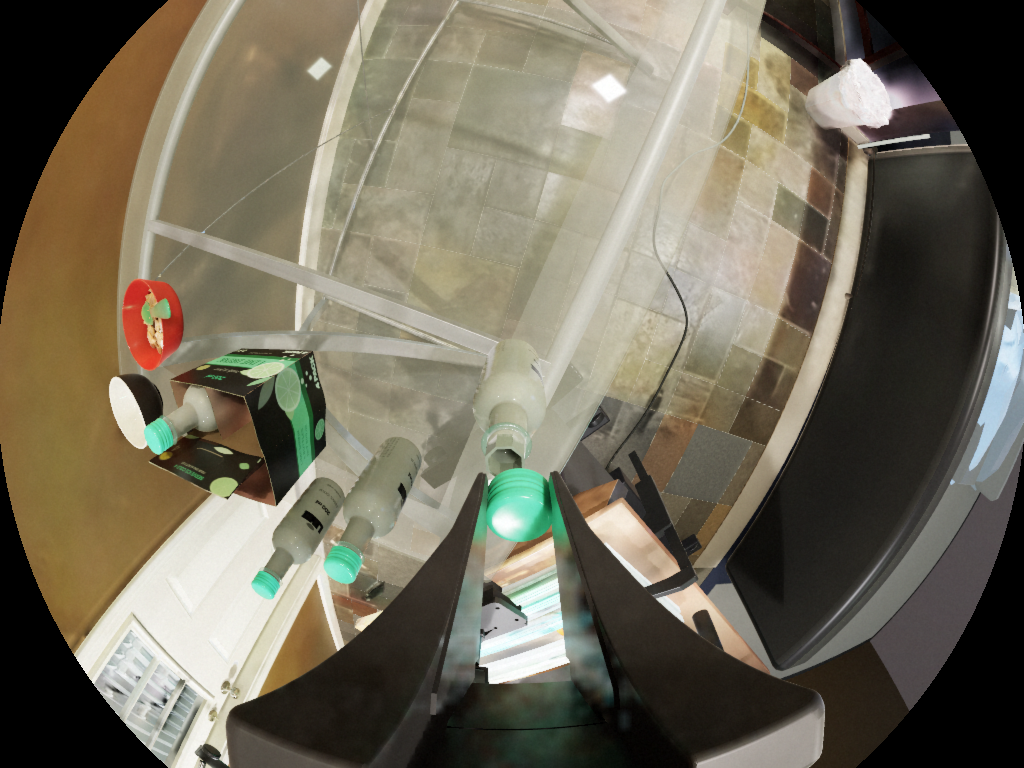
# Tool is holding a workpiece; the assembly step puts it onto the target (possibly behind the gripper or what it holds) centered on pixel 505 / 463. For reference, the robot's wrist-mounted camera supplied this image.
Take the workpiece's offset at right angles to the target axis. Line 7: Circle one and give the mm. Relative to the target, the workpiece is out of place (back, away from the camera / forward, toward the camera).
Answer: Forward, toward the camera, 5.2 mm
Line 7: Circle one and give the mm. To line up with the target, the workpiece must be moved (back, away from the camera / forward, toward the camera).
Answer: Back, away from the camera, 5.2 mm
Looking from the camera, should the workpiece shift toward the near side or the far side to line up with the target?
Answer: Far side
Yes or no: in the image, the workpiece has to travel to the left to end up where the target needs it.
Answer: Yes
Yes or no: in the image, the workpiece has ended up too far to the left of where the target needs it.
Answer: No
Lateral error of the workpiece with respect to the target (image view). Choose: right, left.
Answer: Right
